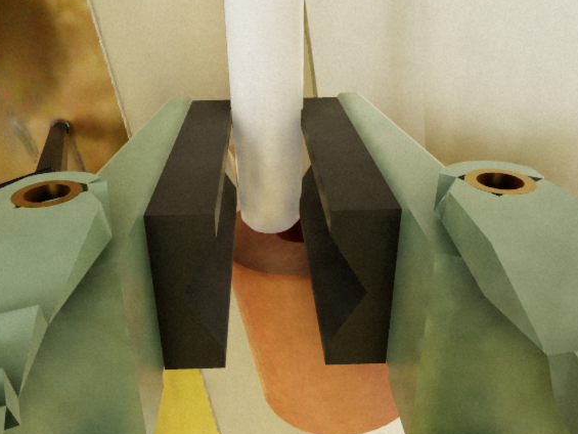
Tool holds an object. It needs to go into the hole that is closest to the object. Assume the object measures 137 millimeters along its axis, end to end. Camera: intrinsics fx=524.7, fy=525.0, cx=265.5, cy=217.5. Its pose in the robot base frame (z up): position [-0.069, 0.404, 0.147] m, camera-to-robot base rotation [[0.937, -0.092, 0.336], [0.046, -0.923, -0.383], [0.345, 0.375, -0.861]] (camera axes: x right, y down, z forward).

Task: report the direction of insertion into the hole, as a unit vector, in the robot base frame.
[0.26, -0.96, 0.00]
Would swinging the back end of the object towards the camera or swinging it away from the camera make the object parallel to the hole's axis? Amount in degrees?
Away, 5.4°
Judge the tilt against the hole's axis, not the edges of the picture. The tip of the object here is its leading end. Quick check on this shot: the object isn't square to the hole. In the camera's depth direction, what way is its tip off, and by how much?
Away from the camera, 5.4°
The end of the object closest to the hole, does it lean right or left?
It leans left.
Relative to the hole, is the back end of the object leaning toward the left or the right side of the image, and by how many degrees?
Toward the right side, 9.4 degrees
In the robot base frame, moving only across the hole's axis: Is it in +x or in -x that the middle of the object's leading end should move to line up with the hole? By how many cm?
+x, 0.8 cm
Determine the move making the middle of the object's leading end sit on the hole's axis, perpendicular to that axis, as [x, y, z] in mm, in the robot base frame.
[7.7, 2.1, 2.6]
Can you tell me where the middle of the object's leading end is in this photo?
[271, 219]
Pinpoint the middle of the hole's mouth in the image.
[313, 219]
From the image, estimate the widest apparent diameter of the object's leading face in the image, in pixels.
58 px
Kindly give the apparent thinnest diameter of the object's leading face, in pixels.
32 px
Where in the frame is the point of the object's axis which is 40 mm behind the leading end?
[264, 13]
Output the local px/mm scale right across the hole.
4.9
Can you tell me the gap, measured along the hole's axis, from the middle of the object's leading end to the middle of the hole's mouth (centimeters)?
0.2 cm
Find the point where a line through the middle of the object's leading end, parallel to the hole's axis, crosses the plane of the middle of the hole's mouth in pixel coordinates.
[273, 228]
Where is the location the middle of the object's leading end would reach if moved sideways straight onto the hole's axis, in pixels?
[311, 211]
